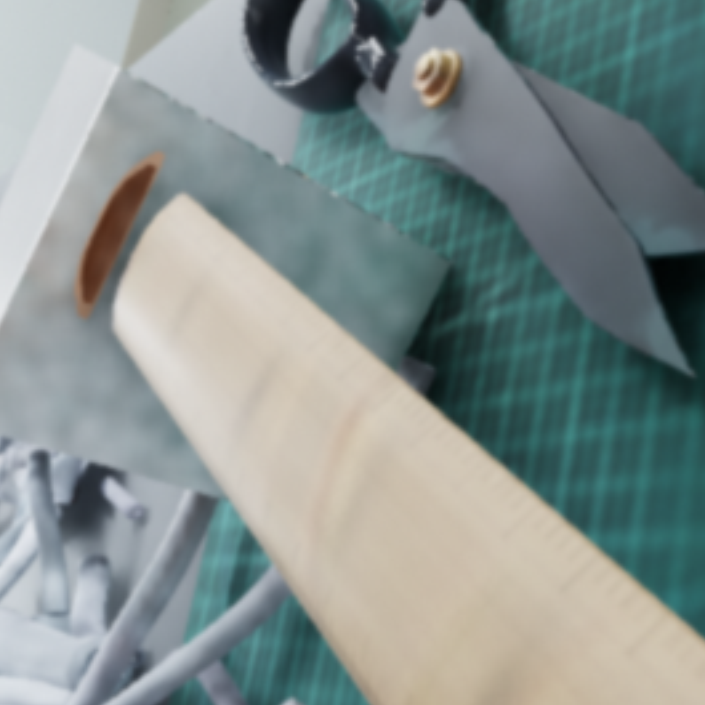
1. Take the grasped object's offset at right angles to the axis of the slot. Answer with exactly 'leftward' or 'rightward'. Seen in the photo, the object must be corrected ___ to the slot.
leftward
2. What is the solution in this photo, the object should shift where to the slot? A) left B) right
A
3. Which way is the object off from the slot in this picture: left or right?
right
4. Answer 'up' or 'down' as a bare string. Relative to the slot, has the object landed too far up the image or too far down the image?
down
